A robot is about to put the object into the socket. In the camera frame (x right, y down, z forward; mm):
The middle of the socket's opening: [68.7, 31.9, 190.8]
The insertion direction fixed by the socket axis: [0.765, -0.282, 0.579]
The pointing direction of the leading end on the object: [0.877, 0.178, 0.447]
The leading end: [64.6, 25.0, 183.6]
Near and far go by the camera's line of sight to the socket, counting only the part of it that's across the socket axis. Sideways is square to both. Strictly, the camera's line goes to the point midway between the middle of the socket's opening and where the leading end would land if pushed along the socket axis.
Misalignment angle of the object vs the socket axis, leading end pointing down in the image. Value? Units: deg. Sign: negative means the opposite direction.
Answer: 28

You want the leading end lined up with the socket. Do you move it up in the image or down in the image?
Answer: down

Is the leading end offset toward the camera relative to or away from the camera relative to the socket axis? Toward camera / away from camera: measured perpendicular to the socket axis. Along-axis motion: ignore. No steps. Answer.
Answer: toward
